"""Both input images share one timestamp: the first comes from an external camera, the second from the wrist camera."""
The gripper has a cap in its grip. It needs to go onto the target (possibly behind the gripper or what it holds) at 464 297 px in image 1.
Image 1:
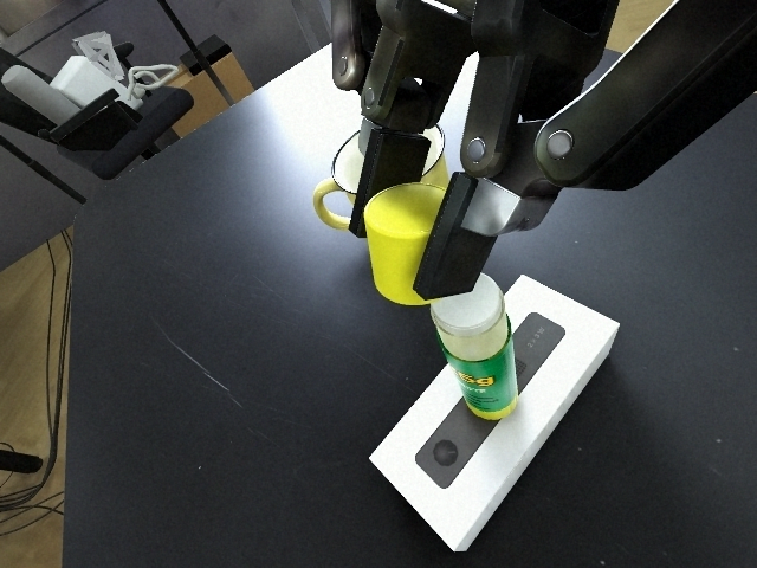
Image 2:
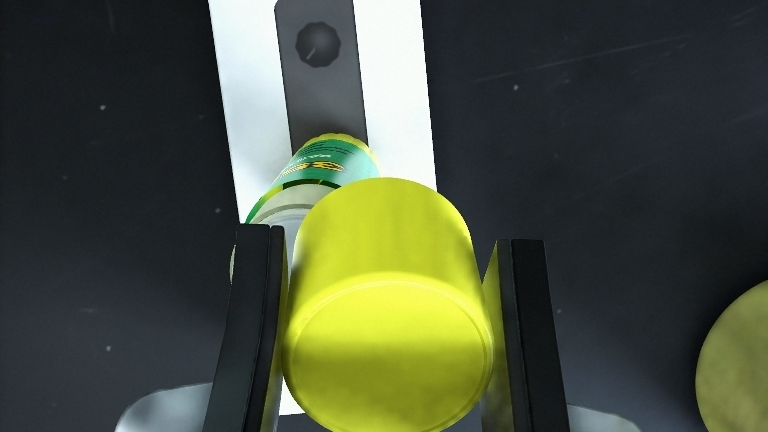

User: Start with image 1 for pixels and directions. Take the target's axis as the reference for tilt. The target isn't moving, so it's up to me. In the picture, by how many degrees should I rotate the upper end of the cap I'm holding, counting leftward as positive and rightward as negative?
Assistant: 13.1°

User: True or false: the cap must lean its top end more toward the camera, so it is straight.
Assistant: True

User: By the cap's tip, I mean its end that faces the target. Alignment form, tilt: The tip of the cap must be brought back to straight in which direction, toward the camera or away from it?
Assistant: The tip must be brought back 9.3° away from the camera.

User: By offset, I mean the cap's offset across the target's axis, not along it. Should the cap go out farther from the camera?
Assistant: No

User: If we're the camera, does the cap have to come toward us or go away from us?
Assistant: toward us

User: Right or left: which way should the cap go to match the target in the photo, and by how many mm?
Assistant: Right, 14 mm

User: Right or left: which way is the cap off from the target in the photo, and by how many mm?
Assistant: Left, 14 mm

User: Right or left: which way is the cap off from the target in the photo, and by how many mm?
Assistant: Left, 14 mm
